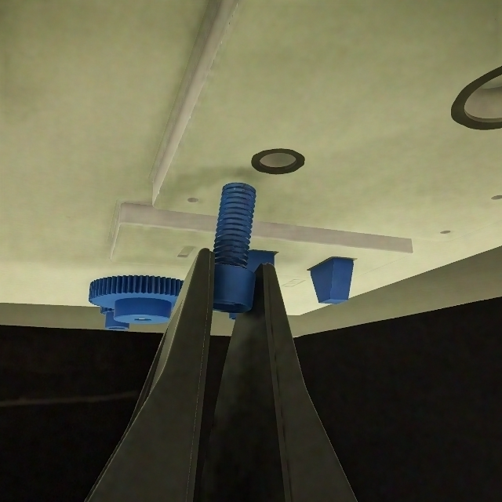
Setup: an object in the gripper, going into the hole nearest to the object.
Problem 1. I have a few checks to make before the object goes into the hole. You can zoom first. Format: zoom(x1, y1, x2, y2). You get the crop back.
zoom(140, 100, 370, 330)
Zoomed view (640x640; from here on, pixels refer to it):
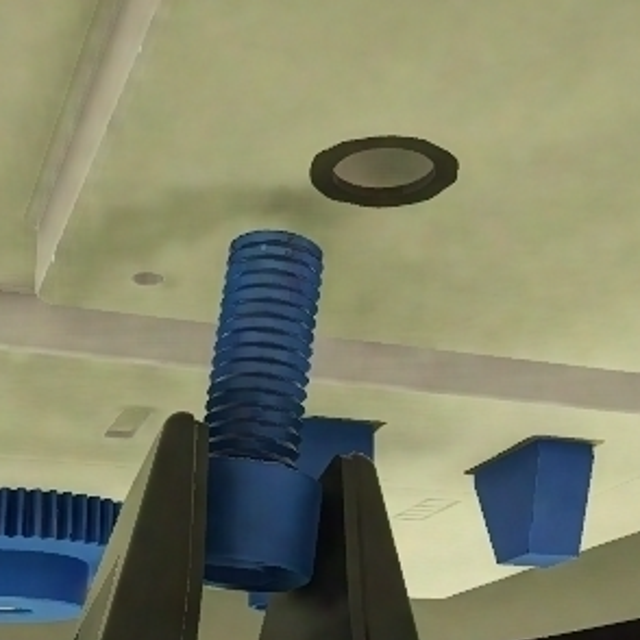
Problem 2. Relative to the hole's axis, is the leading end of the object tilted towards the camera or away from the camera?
Away
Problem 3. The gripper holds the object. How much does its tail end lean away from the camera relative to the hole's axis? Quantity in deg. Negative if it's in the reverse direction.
-1.6
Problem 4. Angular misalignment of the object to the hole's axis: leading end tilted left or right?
Right
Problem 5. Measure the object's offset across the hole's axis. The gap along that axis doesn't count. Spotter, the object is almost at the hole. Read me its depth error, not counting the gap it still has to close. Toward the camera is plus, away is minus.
-2.0 mm
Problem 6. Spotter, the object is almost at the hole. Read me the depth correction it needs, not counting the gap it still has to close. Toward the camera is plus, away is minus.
+2.0 mm
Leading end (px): x=277, y=251
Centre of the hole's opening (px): x=383, y=173
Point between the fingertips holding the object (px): x=256, y=476
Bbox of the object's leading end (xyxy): [230, 229, 325, 272]
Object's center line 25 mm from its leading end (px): x=241, y=534
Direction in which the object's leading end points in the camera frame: [0.11, -0.94, 0.31]
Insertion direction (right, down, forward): [-0.02, -0.96, 0.29]
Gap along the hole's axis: 6.1 mm
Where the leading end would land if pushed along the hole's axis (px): x=276, y=187
